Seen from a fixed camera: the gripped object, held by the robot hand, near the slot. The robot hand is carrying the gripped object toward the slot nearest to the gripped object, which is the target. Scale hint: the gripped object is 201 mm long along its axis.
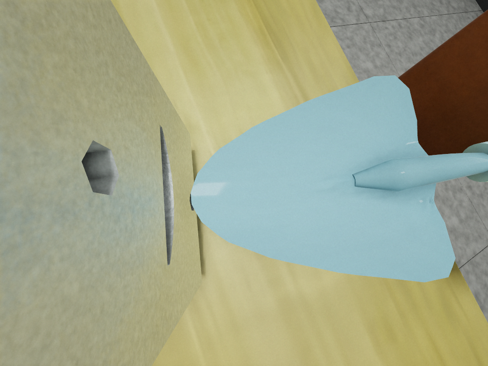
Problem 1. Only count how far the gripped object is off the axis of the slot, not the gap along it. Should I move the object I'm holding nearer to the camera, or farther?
I should move it nearer.
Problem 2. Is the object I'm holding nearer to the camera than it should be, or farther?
It's farther than it should be.
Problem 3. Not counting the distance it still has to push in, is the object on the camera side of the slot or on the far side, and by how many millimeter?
On the far side, 1.7 mm.
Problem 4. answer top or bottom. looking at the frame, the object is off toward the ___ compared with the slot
bottom
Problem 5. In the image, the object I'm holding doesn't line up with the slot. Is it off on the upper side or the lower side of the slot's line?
lower
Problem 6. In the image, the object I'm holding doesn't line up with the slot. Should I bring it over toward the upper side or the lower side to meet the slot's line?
upper
